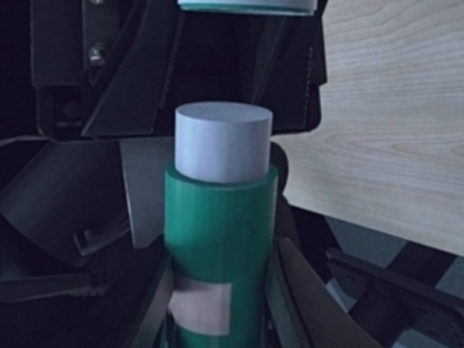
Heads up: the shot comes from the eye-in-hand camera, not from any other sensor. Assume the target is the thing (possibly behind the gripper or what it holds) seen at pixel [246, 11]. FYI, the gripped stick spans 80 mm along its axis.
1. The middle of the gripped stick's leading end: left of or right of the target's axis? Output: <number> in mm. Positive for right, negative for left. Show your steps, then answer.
Leading end at (224, 111), target at (246, 11)
Gap along the axis ≈ 19.9 mm
Pushed straight in, it lands at (228, 11)
Its miss has a component of 17.6 px left
Scale that way ≈ 5.28 px/mm
Offset = 17.6 / 5.28 = 3.3 mm
Answer: -3.3

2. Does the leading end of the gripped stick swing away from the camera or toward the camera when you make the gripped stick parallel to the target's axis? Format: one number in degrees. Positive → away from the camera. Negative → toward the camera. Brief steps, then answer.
Leading end at (224, 111)
50 mm back along its center line: (215, 317)
If it were straight, that would be at (215, 317)
The difference has a component of 0.5 px toward the camera
At about 2.89 px/mm, that's 0.5 / 2.89 = 0.2 mm
Its tail end leans asin(0.2 / 50) = 0° that way
Answer: 0

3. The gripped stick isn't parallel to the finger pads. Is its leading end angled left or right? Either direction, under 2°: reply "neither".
neither

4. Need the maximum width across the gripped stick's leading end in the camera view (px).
96 px

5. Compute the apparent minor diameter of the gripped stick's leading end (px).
20 px

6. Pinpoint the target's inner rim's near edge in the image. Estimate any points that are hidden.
(248, 10)

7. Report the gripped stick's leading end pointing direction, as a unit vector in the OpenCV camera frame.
[0.05, -0.97, -0.24]

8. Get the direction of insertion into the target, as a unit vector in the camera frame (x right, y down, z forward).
[0.05, -0.97, -0.25]

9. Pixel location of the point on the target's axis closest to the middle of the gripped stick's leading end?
(240, 118)
